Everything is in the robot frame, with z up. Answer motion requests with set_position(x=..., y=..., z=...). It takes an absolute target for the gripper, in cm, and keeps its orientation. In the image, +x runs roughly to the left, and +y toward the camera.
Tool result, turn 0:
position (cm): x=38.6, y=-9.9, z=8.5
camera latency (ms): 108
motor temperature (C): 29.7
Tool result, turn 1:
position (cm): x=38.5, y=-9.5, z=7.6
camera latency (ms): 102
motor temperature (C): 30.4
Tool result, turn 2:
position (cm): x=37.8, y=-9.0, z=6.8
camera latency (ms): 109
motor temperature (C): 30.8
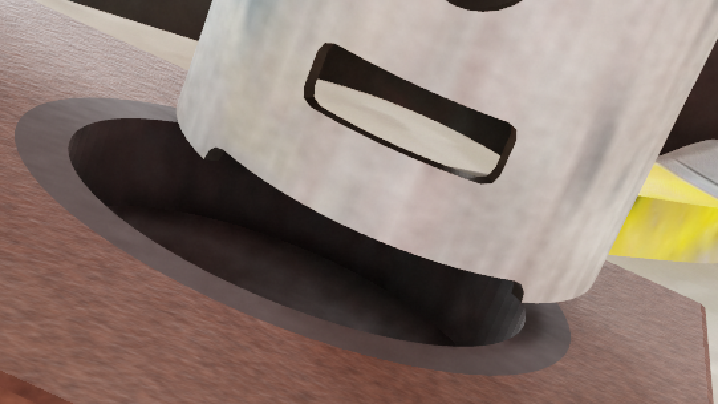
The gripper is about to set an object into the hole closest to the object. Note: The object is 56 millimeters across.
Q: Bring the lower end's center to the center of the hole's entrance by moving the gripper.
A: set_position(x=38.6, y=-8.4, z=6.1)

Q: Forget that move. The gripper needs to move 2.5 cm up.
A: set_position(x=37.8, y=-9.0, z=9.3)

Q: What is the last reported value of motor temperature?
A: 30.8 C
